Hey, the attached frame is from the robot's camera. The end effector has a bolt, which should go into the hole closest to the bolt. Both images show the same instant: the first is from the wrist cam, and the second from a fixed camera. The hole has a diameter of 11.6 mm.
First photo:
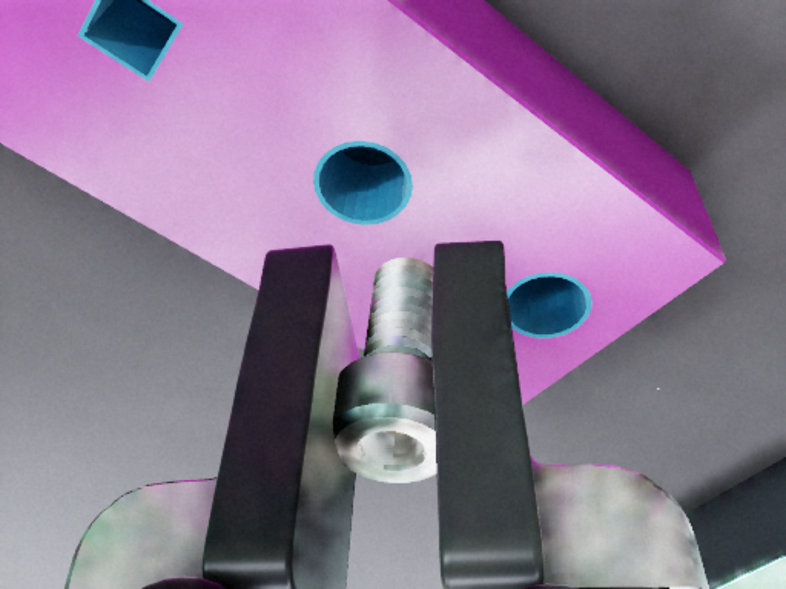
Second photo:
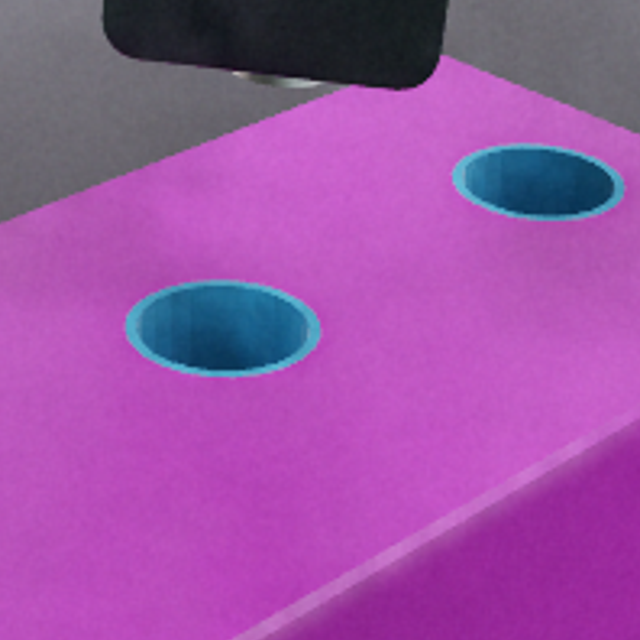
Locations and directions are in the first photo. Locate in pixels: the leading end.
(407, 282)

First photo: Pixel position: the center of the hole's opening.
(362, 184)

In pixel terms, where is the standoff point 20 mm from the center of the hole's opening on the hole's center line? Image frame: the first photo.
(346, 282)

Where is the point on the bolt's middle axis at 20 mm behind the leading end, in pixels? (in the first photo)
(394, 421)

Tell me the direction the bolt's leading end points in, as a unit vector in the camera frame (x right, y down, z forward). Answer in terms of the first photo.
[0.08, -0.71, 0.70]

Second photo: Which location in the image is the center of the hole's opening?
(223, 327)

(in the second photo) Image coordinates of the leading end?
(280, 62)

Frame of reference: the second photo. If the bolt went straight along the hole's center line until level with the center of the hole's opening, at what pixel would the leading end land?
(271, 282)

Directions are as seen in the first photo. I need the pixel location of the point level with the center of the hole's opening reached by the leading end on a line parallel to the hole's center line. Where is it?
(413, 201)

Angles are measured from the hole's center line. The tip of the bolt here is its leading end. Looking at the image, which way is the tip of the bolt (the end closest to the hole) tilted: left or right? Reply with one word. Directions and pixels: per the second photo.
left

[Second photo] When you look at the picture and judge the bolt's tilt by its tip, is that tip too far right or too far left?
The tip is too far left.

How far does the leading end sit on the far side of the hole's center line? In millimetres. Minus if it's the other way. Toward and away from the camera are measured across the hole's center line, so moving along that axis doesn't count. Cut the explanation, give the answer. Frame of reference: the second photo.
6

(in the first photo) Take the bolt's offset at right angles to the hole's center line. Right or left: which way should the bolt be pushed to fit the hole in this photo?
It should be pushed to the left.

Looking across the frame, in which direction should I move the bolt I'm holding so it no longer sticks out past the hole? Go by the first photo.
To the left.
